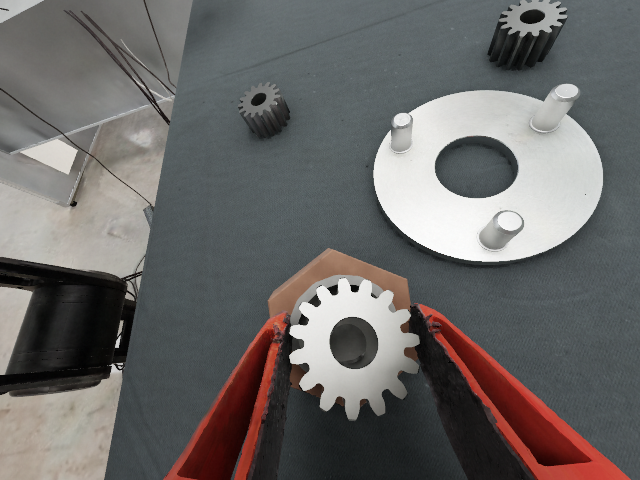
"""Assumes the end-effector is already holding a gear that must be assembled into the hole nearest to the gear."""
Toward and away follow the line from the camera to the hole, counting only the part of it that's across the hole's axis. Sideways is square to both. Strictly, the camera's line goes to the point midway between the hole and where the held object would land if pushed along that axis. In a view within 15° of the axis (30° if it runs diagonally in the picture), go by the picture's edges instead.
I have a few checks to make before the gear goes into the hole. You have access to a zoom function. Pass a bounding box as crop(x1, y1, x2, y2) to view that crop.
crop(260, 230, 450, 420)
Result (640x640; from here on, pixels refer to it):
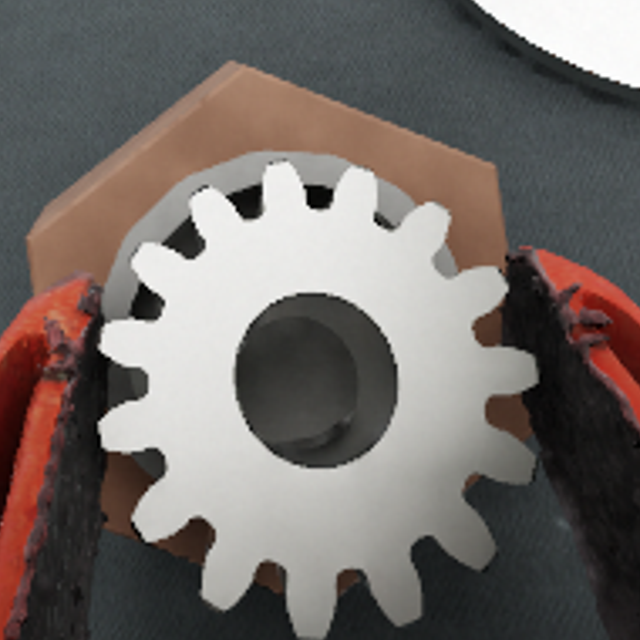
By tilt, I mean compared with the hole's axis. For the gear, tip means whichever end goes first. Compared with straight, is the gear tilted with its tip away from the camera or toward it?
It's tilted with its tip away from the camera.
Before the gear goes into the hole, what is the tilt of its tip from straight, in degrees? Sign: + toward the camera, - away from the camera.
-22.3°
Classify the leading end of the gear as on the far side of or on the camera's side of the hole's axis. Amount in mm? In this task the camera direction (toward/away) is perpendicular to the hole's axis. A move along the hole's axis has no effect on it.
0.4 mm to the far side
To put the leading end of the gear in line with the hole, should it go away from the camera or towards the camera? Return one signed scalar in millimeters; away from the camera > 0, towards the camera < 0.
-0.4
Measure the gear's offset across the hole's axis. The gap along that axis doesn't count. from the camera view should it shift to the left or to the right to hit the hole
to the right
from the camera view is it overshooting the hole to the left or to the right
to the left
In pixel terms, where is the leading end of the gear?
[296, 381]
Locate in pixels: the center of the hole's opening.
[284, 339]
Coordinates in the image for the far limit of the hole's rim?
[346, 482]
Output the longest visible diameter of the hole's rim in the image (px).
316
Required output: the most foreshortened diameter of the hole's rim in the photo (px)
307
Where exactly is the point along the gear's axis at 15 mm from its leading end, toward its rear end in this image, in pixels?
[306, 379]
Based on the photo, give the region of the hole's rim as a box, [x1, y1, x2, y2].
[128, 182, 439, 494]
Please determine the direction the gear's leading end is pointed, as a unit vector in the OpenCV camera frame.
[0.03, 0.38, 0.92]
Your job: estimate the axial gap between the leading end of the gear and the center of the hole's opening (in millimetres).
13.0
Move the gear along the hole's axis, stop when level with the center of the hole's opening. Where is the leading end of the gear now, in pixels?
[280, 343]
